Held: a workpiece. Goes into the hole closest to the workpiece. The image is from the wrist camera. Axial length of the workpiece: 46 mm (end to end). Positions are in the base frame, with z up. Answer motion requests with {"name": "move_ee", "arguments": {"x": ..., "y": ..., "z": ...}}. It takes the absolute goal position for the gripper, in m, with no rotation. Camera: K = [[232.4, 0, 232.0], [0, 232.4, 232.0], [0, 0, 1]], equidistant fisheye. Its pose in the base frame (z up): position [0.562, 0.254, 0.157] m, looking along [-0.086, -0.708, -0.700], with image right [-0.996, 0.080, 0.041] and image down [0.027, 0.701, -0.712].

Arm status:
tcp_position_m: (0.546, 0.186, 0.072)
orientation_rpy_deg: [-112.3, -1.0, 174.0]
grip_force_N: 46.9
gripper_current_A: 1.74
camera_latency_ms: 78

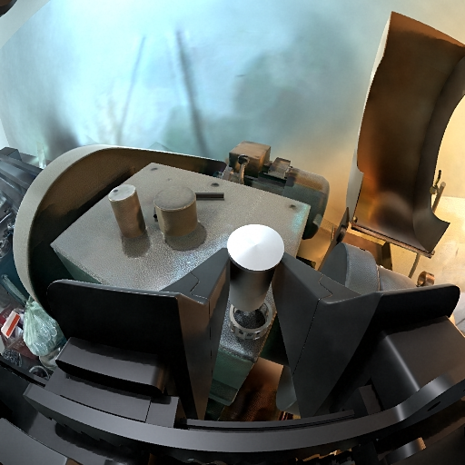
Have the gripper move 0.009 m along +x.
{"name": "move_ee", "arguments": {"x": 0.555, "y": 0.186, "z": 0.072}}
